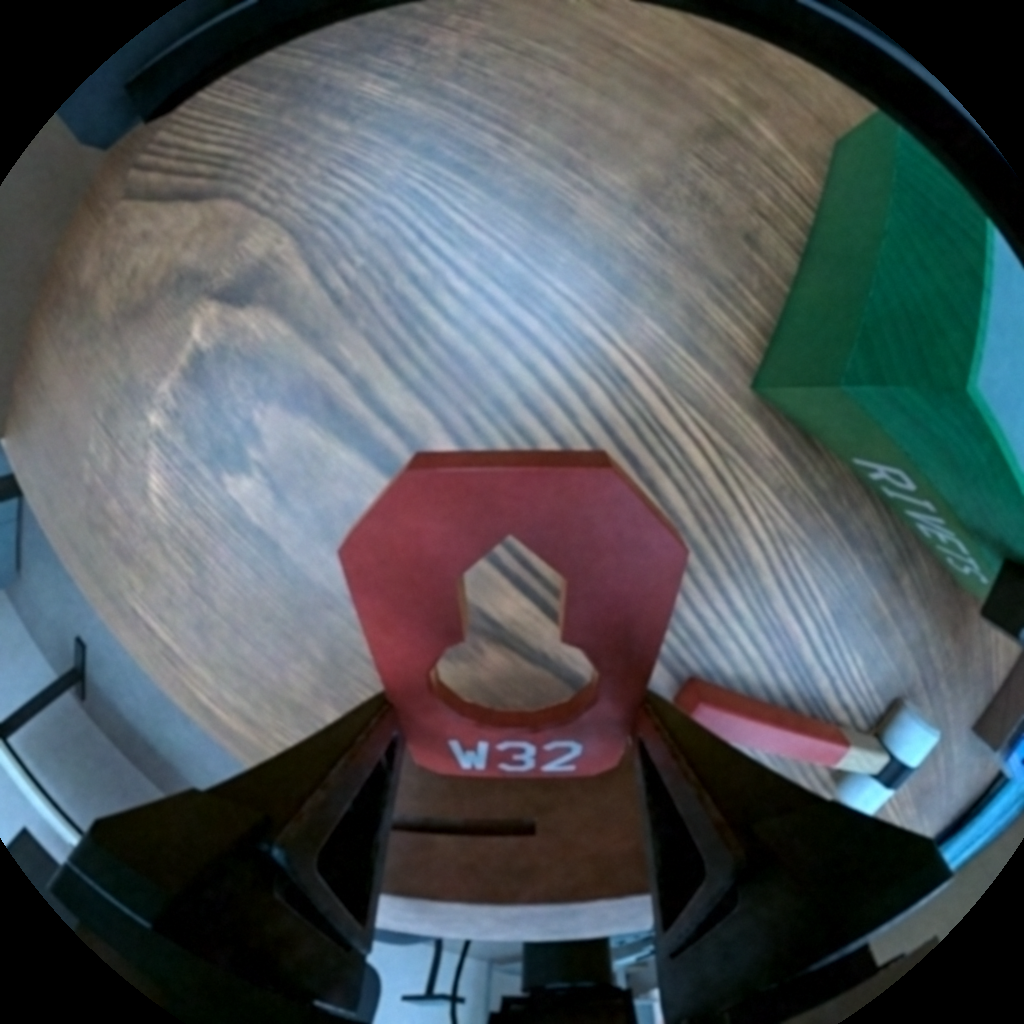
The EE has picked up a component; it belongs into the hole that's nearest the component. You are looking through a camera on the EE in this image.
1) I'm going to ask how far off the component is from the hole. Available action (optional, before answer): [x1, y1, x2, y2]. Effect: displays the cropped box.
[310, 350, 900, 940]
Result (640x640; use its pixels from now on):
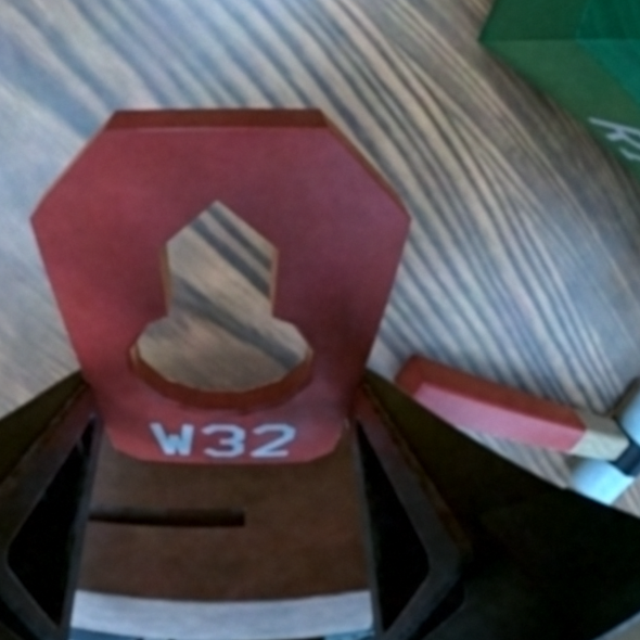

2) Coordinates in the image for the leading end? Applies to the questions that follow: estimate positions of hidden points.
[224, 452]

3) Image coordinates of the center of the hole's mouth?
[154, 517]

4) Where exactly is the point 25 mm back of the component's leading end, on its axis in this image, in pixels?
[222, 407]

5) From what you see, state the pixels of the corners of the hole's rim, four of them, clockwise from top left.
[75, 501], [245, 507], [245, 527], [68, 518]

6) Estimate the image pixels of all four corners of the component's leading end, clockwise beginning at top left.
[138, 437], [310, 439], [312, 461], [135, 459]

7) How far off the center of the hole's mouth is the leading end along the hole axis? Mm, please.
32.5 mm

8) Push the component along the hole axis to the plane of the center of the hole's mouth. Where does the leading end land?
[234, 514]

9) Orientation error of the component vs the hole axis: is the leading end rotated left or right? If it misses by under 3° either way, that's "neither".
neither

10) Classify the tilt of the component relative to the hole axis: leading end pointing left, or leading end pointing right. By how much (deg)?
0.7° left

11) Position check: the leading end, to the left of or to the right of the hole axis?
Right

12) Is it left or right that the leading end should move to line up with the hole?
Left

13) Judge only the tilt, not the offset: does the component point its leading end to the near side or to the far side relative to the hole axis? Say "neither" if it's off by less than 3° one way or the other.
Far side

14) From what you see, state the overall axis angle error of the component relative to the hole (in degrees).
17.2
